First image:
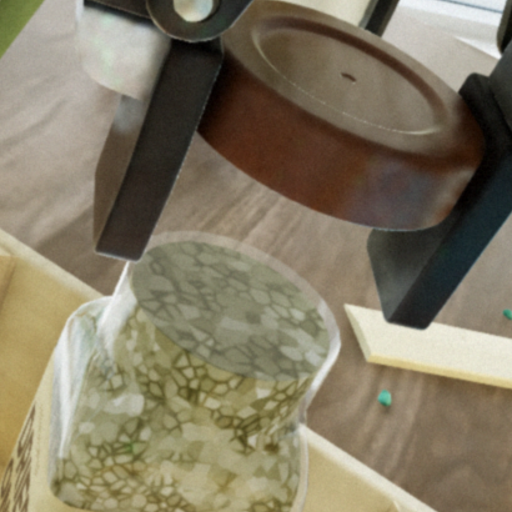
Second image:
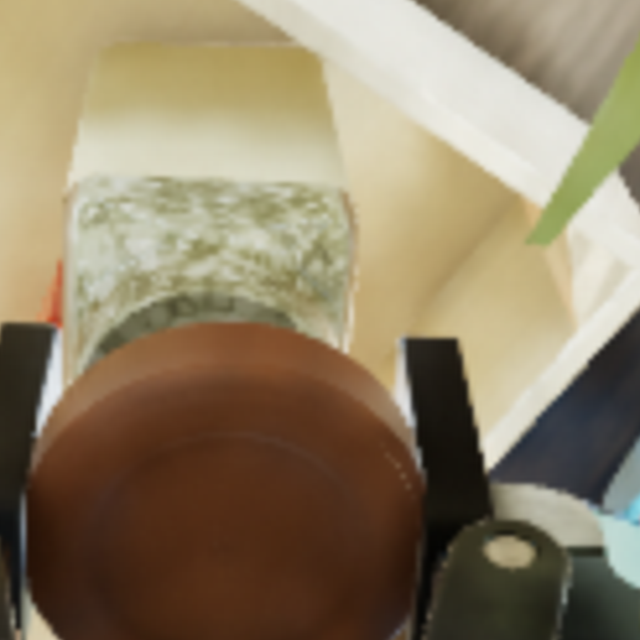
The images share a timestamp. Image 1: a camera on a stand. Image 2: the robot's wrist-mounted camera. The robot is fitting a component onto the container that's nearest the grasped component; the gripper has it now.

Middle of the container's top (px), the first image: (237, 300)
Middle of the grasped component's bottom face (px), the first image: (316, 140)
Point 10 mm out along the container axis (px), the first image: (261, 251)
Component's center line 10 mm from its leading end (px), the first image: (345, 82)
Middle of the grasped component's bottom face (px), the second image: (224, 494)
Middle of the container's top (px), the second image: (206, 414)
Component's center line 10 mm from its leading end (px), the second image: (225, 545)
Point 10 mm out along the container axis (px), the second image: (206, 454)
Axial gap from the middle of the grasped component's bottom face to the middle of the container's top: 27.8 mm
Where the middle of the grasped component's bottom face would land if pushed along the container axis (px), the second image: (224, 376)
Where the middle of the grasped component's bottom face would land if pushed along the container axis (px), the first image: (245, 282)
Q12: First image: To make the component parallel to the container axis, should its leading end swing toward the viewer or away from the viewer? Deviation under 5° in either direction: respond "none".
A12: none
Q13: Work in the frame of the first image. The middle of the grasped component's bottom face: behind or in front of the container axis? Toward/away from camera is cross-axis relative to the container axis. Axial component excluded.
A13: Behind
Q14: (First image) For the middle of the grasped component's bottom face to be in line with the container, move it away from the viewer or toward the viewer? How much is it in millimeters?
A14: Toward, 6.1 mm
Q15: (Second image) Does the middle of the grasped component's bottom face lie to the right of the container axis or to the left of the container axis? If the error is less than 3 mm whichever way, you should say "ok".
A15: ok
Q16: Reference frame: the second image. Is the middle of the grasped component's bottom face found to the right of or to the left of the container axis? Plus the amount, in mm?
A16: Right, 2.3 mm
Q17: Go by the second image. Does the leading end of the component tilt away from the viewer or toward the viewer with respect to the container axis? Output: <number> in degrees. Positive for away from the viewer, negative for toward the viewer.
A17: -0.5
